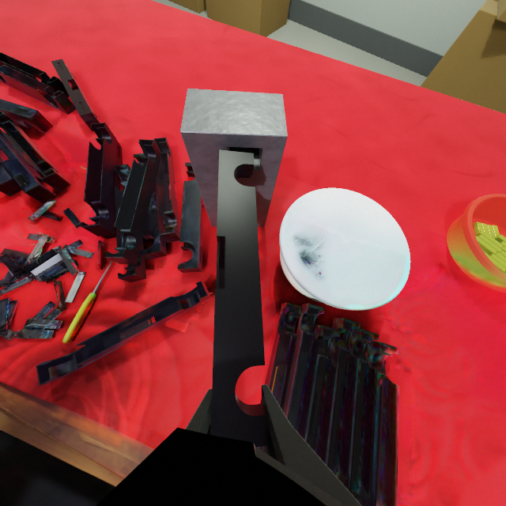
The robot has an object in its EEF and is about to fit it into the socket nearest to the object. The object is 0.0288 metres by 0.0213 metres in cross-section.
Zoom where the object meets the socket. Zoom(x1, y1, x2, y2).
zoom(140, 100, 340, 300)
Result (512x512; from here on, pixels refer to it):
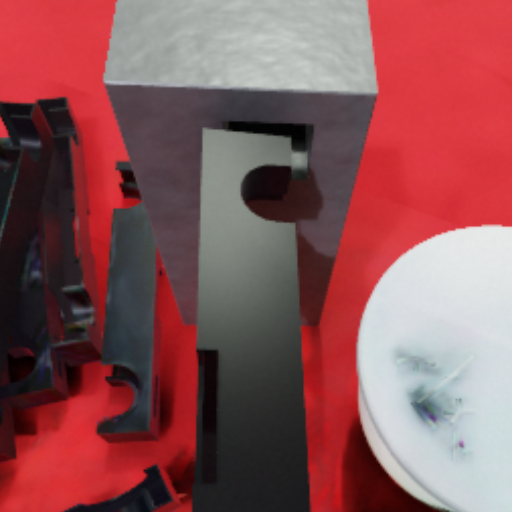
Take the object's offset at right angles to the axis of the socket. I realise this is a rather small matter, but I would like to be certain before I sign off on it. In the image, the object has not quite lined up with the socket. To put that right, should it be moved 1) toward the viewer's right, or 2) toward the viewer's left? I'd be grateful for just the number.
1
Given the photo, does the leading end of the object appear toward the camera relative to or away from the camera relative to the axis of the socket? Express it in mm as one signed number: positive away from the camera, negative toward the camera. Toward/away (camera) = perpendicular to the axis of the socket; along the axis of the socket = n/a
-7
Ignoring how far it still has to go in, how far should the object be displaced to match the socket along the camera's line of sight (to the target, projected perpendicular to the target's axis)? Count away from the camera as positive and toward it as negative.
+7 mm
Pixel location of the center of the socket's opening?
(267, 152)
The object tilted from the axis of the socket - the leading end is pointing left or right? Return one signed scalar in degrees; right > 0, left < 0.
-1
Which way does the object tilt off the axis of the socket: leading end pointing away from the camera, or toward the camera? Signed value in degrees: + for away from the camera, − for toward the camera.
-1
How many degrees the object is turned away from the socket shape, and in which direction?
5° clockwise
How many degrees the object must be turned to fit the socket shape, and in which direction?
5° counterclockwise
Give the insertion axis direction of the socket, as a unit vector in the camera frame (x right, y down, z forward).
[-0.02, -0.94, 0.34]
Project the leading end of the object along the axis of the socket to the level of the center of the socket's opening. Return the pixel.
(245, 134)
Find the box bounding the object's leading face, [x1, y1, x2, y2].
[202, 128, 290, 185]
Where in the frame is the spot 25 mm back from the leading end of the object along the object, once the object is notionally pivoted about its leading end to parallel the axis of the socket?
(244, 216)
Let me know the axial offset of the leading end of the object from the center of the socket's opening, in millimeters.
11
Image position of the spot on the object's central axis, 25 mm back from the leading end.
(246, 217)
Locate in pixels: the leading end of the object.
(245, 158)
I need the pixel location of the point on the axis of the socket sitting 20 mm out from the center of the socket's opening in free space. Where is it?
(268, 194)
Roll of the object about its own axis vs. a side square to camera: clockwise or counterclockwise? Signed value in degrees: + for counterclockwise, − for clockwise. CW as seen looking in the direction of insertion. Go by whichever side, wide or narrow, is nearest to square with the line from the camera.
-4
